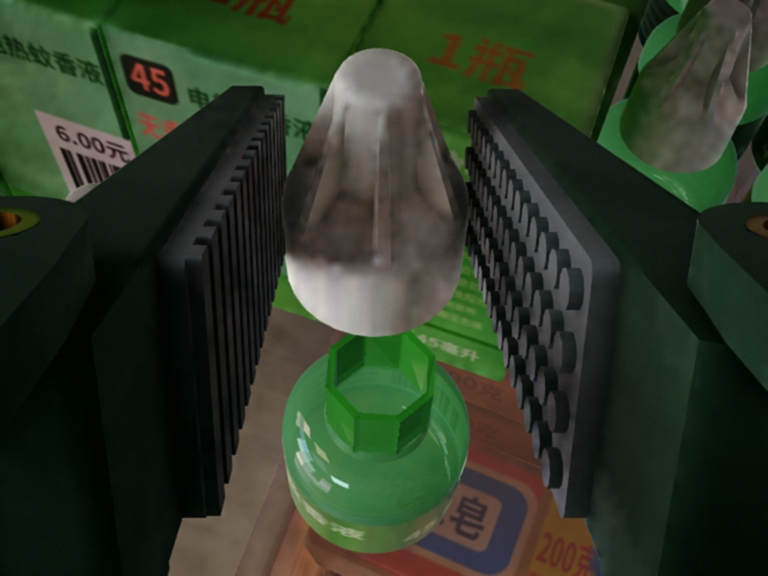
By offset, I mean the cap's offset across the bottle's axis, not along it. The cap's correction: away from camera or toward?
Toward the camera.

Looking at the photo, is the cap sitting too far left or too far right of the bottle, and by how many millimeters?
Too far left, 2 mm
